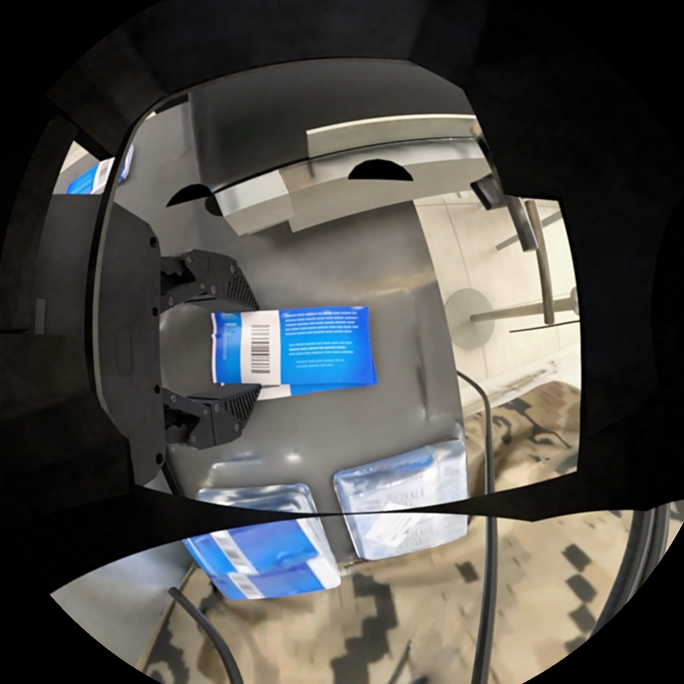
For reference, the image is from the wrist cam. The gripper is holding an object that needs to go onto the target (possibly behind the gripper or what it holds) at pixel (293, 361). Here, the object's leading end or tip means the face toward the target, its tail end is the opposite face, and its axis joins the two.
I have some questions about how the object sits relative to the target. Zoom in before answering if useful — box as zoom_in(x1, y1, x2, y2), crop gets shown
zoom_in(120, 180, 460, 520)
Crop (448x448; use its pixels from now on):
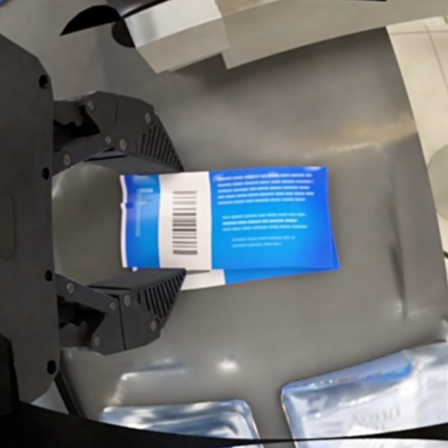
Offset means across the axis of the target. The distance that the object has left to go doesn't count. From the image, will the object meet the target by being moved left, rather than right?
No
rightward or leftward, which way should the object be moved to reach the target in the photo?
rightward
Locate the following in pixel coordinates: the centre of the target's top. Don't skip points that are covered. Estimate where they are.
(227, 239)
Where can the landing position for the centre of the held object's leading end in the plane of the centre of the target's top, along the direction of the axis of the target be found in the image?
(219, 225)
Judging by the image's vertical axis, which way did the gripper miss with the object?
Up
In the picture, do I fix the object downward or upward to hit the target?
Fix it downward in the picture.
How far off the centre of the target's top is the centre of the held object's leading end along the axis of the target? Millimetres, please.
Can't tell exactly when looking along the axis: probably 0 to 20 mm. A look from the side would help.
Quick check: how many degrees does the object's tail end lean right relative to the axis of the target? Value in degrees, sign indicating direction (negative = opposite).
-4.5
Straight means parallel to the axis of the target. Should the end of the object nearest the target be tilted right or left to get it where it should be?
left
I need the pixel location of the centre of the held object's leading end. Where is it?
(218, 226)
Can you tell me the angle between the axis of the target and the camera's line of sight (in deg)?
8.6
